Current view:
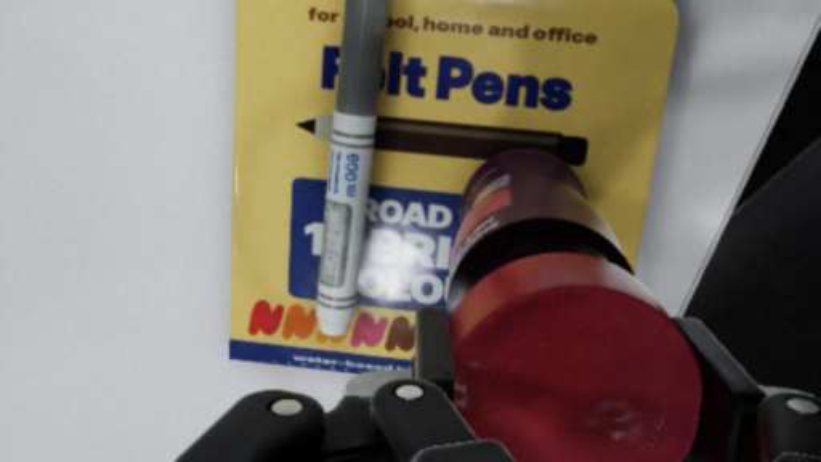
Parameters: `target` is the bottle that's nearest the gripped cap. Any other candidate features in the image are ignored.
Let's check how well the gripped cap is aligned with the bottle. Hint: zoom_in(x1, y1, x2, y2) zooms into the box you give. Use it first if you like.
zoom_in(400, 72, 790, 462)
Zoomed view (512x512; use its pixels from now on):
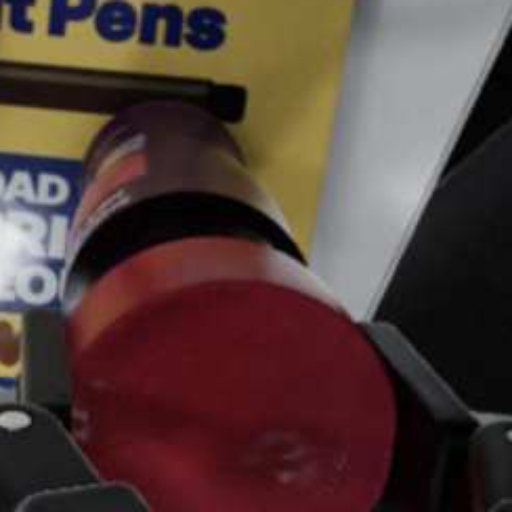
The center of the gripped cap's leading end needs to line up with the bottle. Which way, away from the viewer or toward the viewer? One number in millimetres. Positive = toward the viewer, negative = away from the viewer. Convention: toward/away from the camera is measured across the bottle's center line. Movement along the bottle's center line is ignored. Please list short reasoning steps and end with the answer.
Leading end at [204, 382], bottle at [191, 336]
Gap along the axis ≈ 25.1 mm
Pushed straight on, it lands at [191, 319]
Its miss has a component of 16.3 px toward the viewer
Scale that way ≈ 4.96 px/mm
Offset = 16.3 / 4.96 = 3.3 mm
Final answer: -3.3
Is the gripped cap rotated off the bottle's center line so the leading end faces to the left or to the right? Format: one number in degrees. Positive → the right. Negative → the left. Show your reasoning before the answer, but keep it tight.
Leading end at [204, 382]
20 mm back along its center line: [226, 444]
If it were straight, that would be at [217, 447]
The difference has a component of 9.1 px to the right
At about 7.11 px/mm, that's 9.1 / 7.11 = 1.3 mm
Its tail end leans asin(1.3 / 20) = 4° that way, so its leading end points to the left
Final answer: -4
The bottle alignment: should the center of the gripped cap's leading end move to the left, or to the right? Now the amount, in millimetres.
Left, 0.6 mm
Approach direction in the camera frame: [0.09, -0.30, 0.95]
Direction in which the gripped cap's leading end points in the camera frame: [0.03, -0.27, 0.96]
